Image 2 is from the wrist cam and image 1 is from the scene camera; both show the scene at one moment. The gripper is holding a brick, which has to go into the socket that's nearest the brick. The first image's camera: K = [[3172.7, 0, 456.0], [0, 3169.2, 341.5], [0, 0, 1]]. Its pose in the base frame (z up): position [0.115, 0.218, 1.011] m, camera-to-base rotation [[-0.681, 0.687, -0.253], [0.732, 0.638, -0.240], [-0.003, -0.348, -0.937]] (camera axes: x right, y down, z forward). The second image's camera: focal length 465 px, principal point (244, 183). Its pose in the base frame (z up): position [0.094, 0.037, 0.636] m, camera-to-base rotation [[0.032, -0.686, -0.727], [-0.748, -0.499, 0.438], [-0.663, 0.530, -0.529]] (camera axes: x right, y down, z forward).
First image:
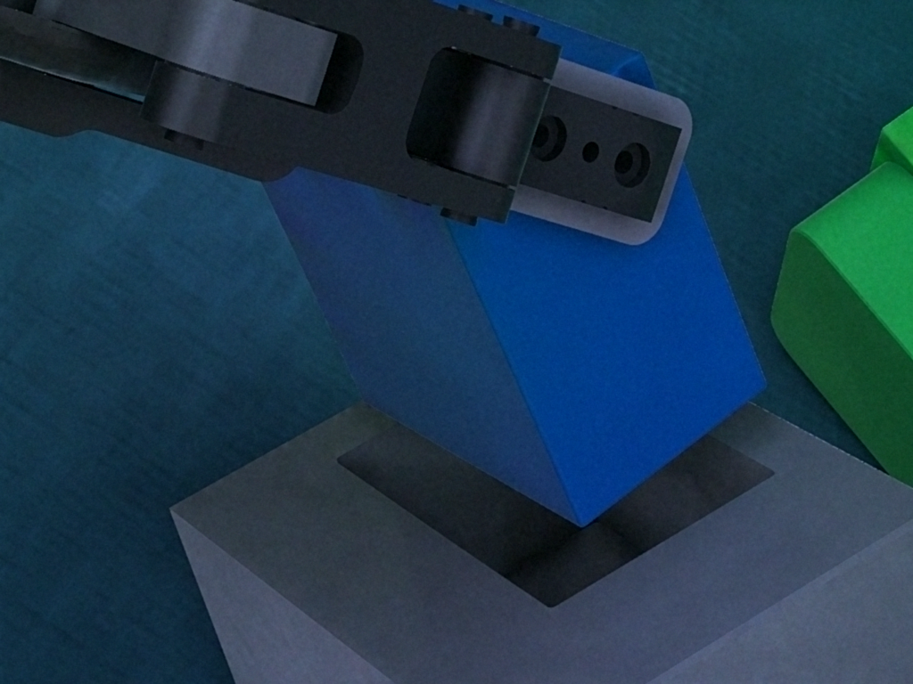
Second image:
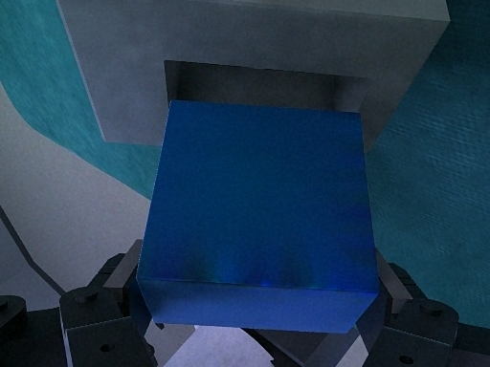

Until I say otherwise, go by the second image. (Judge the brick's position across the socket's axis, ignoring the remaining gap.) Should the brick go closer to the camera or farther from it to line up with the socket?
Closer
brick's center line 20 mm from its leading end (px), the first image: (516, 296)
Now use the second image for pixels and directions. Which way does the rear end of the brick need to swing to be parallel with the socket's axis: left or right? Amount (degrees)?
0 deg
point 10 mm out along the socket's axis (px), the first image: (529, 414)
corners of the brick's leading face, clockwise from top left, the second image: (170, 98), (361, 111), (337, 176), (178, 166)
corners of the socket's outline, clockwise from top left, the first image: (331, 460), (541, 341), (777, 473), (550, 609)
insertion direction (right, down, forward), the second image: [0.04, -0.89, 0.46]
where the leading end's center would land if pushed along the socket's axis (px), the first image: (573, 447)
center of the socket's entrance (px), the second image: (262, 109)
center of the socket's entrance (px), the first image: (545, 466)
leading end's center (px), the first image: (558, 395)
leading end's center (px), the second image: (261, 141)
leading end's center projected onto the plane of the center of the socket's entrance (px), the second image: (262, 118)
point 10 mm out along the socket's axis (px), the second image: (261, 132)
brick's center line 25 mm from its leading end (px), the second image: (260, 199)
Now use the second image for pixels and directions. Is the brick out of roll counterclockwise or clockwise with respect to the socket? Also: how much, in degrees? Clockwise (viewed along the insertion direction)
2 deg counterclockwise
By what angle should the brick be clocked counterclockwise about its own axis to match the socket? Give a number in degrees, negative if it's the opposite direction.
-2
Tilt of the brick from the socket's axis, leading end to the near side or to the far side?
far side
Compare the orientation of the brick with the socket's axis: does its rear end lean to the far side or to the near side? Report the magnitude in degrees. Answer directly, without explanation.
6 deg to the near side
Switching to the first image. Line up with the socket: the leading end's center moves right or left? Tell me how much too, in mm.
5 mm left
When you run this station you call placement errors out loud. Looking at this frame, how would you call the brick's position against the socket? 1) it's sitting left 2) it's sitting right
2
